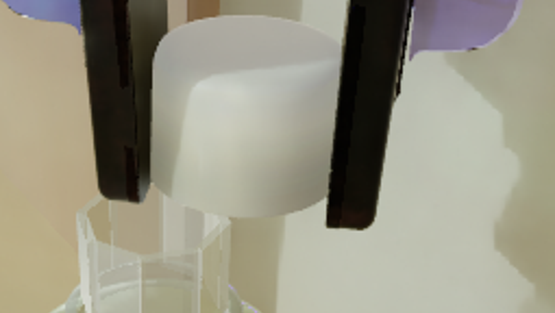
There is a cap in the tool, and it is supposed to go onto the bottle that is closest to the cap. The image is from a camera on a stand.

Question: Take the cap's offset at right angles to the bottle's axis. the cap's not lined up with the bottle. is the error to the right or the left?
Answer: to the right
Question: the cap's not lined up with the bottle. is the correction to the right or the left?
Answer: to the left
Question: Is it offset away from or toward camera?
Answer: Away
